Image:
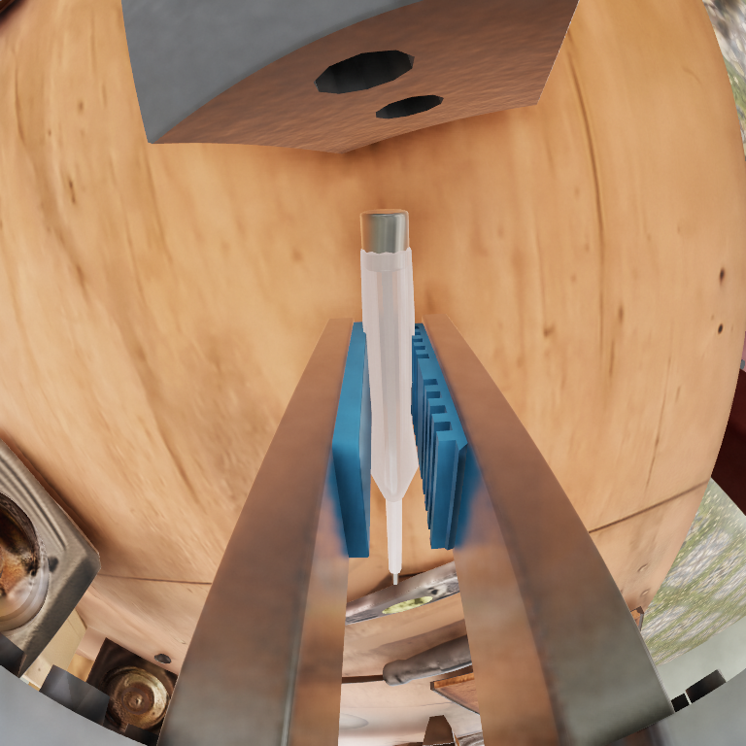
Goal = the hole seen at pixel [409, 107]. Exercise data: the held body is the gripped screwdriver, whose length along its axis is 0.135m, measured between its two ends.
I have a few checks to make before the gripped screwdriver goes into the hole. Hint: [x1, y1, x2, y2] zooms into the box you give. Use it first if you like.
[180, 0, 620, 440]
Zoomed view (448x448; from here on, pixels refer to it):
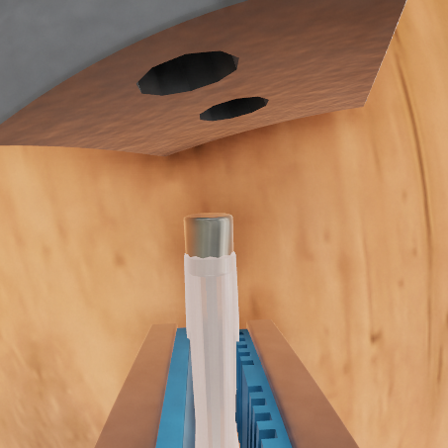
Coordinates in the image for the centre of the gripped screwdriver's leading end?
[208, 214]
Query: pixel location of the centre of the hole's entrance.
[233, 109]
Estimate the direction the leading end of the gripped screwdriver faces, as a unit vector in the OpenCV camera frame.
[-0.05, -0.85, -0.52]
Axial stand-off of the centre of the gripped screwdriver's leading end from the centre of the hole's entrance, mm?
18.5 mm
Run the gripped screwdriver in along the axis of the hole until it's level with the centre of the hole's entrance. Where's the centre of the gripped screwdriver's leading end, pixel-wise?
[180, 122]
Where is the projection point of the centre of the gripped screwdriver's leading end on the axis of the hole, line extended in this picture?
[260, 202]
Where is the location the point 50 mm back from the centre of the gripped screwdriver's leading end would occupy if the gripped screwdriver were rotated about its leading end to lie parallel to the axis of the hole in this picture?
[265, 442]
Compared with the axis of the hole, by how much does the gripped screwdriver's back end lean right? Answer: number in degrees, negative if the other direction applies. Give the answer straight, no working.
-13.2
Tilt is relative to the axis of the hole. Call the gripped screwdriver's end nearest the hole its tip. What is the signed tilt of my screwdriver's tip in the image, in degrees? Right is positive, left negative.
13.2°
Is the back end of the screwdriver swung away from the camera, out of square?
Yes
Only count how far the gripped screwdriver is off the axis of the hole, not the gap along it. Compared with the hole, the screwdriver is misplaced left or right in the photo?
Left
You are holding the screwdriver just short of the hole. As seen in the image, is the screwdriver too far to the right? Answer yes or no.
No
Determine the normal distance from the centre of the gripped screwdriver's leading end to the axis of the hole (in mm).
10.0 mm
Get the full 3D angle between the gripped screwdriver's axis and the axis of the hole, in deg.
14.7°
